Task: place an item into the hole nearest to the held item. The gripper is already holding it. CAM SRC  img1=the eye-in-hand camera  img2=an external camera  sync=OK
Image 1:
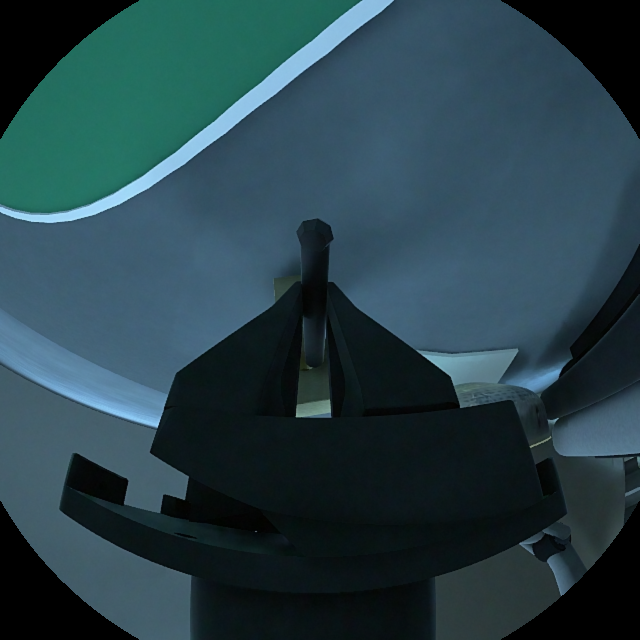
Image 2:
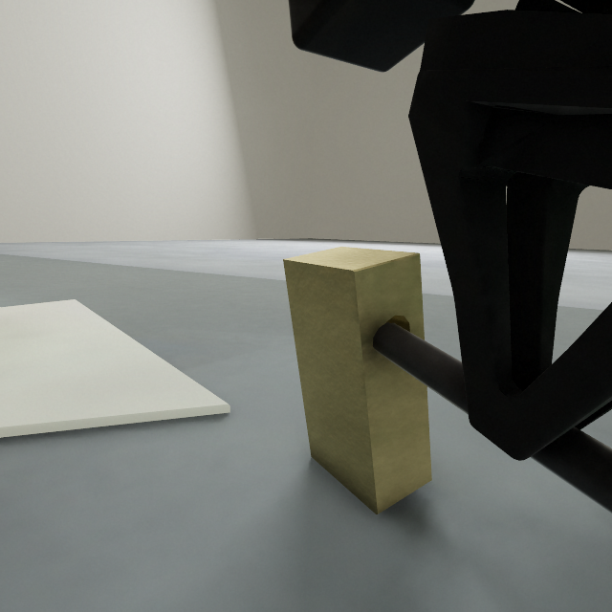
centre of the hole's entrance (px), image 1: (303, 361)
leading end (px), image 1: (314, 359)
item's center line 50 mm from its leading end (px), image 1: (314, 296)
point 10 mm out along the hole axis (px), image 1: (303, 354)
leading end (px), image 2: (385, 337)
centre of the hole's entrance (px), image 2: (396, 333)
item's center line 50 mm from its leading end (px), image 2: (525, 425)
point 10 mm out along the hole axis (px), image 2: (418, 340)
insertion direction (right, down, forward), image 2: [-0.52, -0.17, 0.84]
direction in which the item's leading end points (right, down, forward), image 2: [-0.52, -0.36, 0.78]
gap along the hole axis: 1.4 mm
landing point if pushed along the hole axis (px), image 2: (382, 336)
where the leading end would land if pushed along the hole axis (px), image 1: (314, 360)
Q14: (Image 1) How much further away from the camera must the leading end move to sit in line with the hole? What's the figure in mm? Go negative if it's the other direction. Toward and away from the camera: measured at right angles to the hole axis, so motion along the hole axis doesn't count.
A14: -0.1
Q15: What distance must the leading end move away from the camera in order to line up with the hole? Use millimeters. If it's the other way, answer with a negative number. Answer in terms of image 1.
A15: -0.1
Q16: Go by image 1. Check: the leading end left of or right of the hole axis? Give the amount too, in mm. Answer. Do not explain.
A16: right, 6.1 mm
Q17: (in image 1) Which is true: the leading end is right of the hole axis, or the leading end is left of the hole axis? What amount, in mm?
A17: right, 6.1 mm
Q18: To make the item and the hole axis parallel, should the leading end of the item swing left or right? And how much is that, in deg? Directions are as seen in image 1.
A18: 0 degrees
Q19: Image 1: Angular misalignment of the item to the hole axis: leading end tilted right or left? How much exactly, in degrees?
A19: 0 degrees
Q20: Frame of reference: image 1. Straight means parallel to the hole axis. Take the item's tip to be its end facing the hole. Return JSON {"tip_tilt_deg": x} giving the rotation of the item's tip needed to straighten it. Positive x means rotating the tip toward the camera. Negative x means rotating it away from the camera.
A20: {"tip_tilt_deg": -12}
